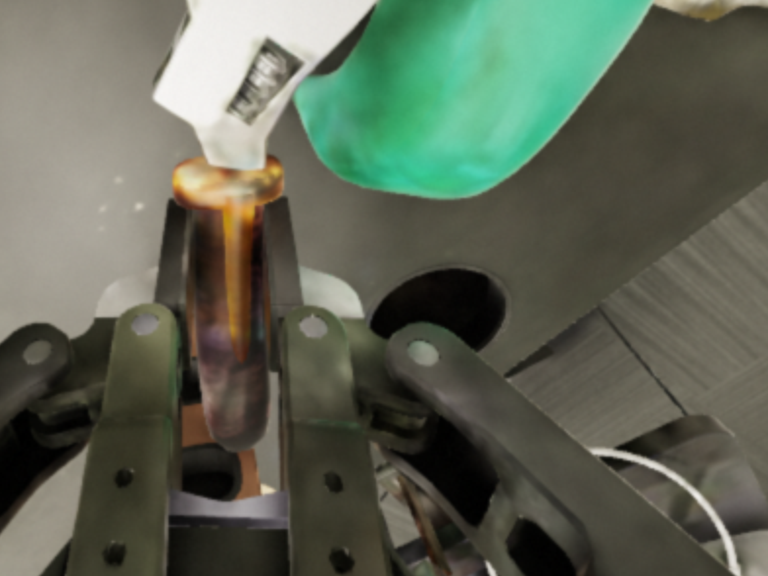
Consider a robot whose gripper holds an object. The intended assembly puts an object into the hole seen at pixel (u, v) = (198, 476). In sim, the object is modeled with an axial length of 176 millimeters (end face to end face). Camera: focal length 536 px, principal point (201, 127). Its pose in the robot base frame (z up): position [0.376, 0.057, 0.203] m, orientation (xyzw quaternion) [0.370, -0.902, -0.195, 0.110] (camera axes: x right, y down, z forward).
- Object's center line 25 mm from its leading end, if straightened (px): (229, 391)
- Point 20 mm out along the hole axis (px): (187, 437)
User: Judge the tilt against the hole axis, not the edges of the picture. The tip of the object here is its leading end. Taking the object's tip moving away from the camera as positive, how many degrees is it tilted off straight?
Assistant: 2°
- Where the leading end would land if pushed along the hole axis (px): (239, 444)
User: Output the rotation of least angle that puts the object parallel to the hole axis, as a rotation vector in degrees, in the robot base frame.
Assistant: [1, 1, 6]
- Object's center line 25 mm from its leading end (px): (237, 391)
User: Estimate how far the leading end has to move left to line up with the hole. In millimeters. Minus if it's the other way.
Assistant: 15.8
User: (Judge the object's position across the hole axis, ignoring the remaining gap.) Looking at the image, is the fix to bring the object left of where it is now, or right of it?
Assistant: The fix is to bring it left.
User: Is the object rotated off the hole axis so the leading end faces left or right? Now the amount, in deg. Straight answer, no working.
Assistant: 6° left
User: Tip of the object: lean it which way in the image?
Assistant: Right
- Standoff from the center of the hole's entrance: 2.3 mm
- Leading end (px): (239, 440)
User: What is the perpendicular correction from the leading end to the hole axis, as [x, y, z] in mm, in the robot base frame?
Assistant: [8.6, 12.0, 8.3]
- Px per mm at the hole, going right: 3.1
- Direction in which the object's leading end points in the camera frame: [0.05, 0.89, 0.46]
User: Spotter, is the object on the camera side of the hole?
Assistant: No
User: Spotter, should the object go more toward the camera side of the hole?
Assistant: Yes
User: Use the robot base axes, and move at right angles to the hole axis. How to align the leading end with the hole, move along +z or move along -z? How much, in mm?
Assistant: 8.3 mm +z
